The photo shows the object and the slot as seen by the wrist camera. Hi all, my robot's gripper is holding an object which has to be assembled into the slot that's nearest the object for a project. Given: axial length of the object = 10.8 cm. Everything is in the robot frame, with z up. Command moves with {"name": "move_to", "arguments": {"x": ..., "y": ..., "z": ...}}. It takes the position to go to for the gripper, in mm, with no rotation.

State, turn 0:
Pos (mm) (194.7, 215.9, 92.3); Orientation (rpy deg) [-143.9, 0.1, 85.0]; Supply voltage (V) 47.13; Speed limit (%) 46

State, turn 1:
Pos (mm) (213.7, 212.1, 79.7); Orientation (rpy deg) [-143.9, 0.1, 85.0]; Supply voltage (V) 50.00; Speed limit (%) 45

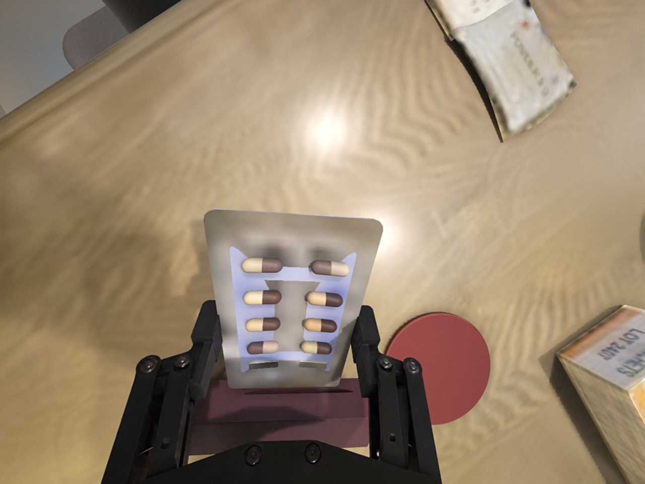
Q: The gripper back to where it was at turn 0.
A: {"name": "move_to", "arguments": {"x": 194.7, "y": 215.9, "z": 92.3}}
